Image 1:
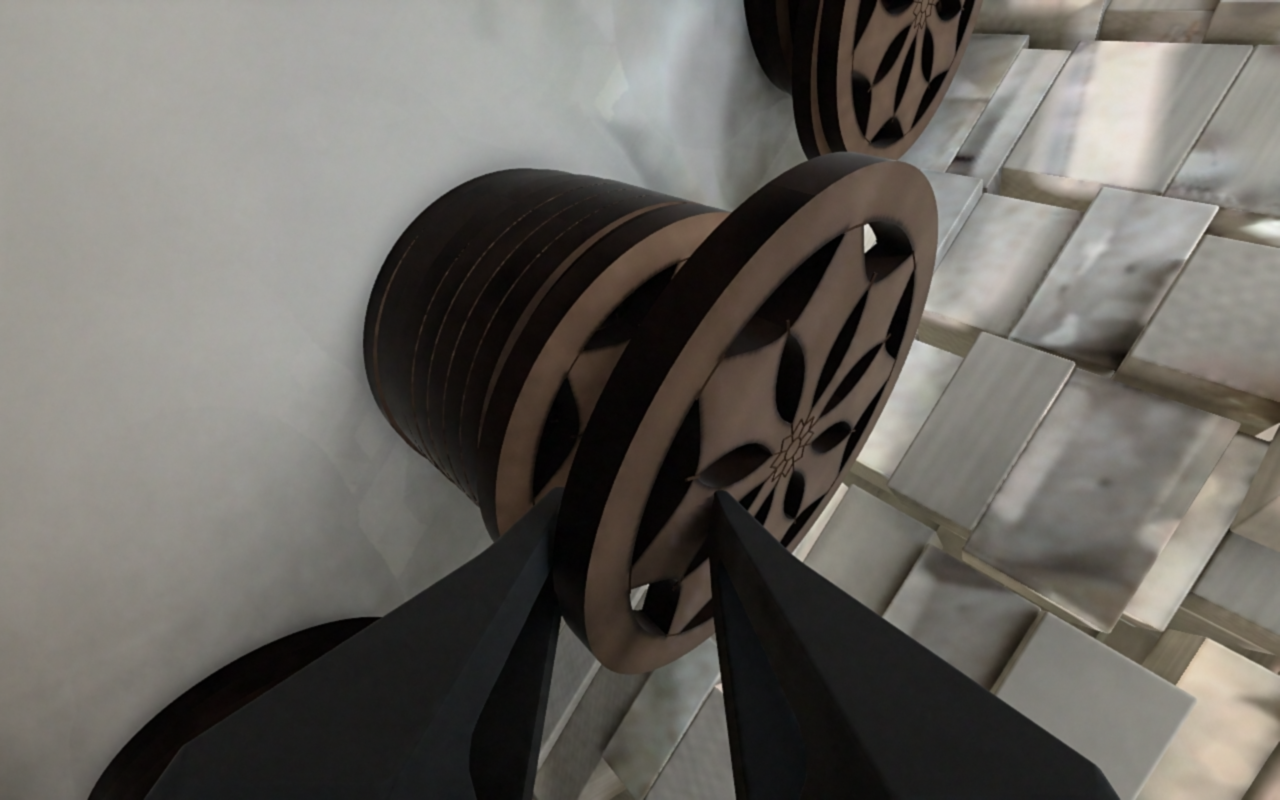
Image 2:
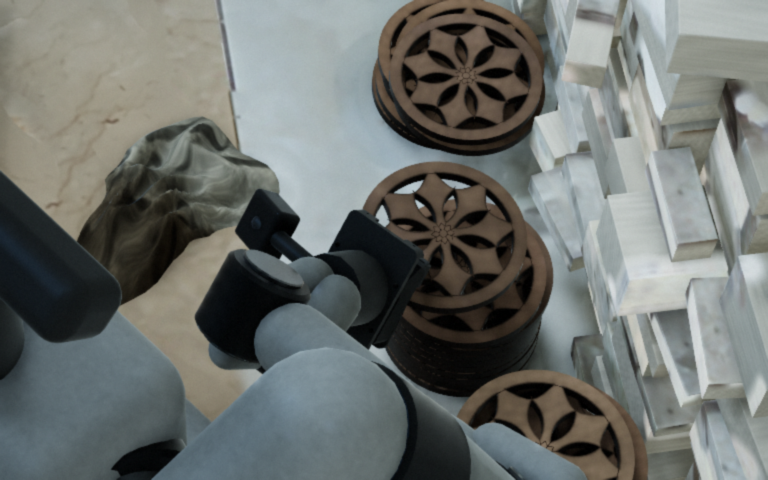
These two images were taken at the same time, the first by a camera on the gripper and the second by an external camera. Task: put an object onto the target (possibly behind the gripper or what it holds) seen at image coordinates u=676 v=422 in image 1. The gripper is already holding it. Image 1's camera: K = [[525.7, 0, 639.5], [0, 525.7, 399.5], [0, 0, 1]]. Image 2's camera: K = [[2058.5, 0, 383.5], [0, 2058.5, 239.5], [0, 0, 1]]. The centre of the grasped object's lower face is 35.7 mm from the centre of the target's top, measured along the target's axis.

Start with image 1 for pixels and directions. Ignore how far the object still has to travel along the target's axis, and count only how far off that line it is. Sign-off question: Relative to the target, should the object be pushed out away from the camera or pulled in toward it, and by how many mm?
Out away from the camera, 20 mm
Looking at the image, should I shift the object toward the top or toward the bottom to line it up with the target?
Shift it toward the bottom of the image.
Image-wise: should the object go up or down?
Down
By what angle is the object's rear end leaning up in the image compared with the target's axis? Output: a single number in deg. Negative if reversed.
-1
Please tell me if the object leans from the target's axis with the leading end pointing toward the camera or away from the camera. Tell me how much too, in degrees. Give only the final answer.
toward, 1°
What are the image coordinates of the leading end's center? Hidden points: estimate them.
(761, 430)
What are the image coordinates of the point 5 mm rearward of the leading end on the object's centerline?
(777, 439)
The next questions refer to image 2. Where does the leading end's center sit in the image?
(441, 239)
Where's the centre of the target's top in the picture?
(464, 269)
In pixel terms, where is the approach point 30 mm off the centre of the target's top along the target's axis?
(467, 251)
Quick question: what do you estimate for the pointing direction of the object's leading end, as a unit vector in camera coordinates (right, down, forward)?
[-0.09, 0.50, 0.86]
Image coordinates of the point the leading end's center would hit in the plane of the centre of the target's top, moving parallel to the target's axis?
(437, 261)
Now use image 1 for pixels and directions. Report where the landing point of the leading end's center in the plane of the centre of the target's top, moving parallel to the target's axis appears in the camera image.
(665, 375)
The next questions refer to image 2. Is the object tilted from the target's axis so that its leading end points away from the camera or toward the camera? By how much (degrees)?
0°
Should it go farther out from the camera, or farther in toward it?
Farther in toward the camera, 3 mm.
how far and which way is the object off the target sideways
22 mm left
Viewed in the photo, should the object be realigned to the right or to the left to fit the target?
Right
